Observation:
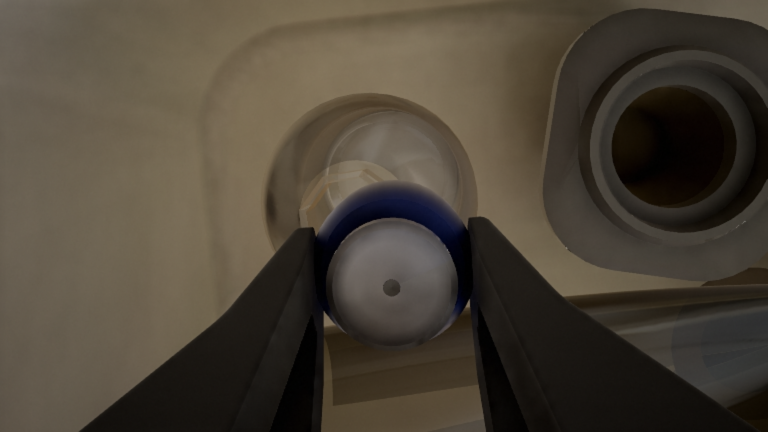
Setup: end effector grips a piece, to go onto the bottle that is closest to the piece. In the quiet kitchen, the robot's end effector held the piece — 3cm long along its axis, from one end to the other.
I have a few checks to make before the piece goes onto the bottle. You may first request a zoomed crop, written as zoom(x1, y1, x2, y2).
zoom(180, 62, 550, 432)
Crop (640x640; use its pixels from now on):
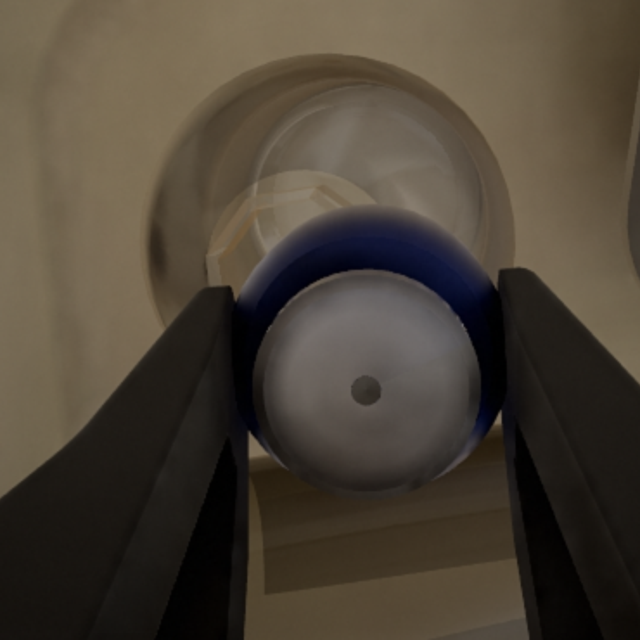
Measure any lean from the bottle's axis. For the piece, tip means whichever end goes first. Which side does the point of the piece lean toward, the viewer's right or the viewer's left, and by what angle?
The viewer's left, 2°
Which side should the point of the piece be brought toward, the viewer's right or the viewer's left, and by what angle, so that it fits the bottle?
The viewer's right, 2°
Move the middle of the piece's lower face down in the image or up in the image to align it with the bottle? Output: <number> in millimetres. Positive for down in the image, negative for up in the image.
-3.8
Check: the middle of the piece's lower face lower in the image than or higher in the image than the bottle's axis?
Lower
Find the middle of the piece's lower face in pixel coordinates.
(370, 333)
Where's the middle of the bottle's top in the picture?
(295, 277)
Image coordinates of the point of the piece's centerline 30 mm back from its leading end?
(366, 390)
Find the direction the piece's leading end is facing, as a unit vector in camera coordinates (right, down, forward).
[0.02, -0.10, 0.99]
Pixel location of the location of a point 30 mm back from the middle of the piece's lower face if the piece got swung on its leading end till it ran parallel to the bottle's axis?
(355, 388)
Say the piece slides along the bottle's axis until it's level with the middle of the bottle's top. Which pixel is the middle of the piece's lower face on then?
(376, 311)
